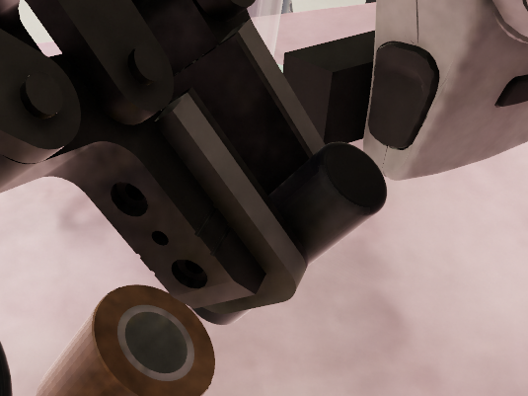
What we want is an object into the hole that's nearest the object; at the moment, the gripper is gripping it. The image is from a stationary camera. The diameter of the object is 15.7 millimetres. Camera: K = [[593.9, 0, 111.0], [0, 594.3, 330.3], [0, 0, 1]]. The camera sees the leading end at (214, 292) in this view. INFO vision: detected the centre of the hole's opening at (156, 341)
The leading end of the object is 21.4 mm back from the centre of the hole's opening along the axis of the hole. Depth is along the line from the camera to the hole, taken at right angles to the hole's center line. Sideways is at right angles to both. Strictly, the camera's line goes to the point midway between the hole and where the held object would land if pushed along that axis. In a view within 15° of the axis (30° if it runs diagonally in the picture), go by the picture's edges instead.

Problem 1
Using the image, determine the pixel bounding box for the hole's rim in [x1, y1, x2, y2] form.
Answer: [125, 311, 187, 373]
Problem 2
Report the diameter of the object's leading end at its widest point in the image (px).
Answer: 72
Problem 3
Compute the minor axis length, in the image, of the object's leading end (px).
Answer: 55
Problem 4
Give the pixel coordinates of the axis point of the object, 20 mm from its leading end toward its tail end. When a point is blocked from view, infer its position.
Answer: (268, 247)
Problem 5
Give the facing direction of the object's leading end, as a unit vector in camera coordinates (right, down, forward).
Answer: [-0.36, 0.37, 0.86]
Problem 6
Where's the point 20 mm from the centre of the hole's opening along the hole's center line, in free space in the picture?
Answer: (200, 297)
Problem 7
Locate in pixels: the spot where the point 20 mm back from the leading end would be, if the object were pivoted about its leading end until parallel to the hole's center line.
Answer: (271, 236)
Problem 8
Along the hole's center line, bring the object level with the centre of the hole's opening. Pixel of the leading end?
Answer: (166, 339)
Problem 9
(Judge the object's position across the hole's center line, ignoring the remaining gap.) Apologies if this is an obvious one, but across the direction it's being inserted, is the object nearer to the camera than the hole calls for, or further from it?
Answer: further
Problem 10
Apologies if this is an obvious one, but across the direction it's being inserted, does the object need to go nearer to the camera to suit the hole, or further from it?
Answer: nearer
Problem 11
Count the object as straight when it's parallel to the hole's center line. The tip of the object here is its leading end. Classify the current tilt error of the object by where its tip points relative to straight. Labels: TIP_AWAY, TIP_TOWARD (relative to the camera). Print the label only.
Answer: TIP_AWAY
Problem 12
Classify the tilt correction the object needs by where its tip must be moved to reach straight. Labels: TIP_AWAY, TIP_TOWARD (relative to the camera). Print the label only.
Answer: TIP_TOWARD
